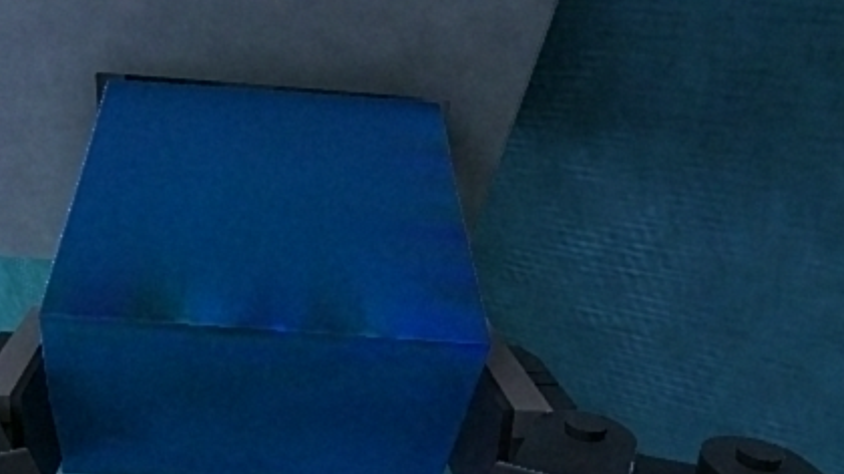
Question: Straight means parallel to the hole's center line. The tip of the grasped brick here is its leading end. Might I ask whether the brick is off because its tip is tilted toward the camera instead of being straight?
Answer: No
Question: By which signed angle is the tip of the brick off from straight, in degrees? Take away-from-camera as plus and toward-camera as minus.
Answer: +4.1°
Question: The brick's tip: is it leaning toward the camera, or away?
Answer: away
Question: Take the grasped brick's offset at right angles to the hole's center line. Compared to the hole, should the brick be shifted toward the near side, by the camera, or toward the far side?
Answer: Toward the far side, 2.6 mm.
